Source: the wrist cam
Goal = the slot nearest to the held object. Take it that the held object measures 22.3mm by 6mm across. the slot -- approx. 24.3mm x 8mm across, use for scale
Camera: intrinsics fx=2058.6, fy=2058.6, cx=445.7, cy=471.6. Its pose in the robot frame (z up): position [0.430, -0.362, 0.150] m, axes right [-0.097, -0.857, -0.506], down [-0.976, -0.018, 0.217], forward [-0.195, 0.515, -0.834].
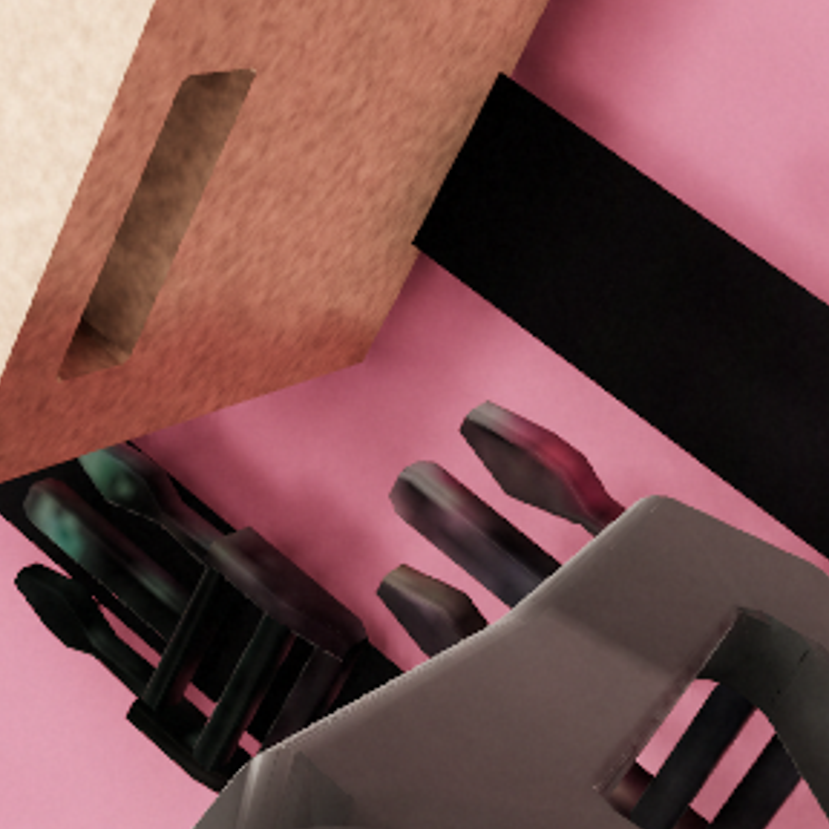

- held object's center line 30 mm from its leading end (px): (724, 740)
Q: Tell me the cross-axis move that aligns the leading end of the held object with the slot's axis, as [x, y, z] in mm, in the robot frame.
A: [9.8, -7.3, 16.2]
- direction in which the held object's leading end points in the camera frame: [-0.75, -0.60, 0.28]
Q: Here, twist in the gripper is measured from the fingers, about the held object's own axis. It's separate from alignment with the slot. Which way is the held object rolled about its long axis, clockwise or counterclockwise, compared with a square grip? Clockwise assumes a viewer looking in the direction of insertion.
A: counterclockwise
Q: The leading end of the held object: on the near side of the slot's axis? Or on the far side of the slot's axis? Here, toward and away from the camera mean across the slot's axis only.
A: far side
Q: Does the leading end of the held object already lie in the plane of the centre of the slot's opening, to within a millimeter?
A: no
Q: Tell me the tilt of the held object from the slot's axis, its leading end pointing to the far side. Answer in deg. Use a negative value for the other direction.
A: -1
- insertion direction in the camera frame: [-0.75, -0.60, 0.30]
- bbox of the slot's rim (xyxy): [52, 67, 259, 384]
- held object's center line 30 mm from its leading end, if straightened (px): (725, 737)
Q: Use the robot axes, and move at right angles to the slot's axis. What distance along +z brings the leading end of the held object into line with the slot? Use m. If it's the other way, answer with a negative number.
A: 0.016
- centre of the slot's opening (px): (154, 228)
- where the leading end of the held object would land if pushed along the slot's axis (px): (228, 336)
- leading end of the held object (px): (404, 478)
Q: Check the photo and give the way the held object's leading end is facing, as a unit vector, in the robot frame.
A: [0.61, 0.79, 0.02]
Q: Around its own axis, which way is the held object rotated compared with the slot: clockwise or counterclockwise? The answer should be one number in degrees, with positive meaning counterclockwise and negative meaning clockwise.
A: 7
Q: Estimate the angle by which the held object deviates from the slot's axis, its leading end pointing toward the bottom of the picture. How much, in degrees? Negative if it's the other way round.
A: 0
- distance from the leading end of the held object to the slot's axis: 0.020 m
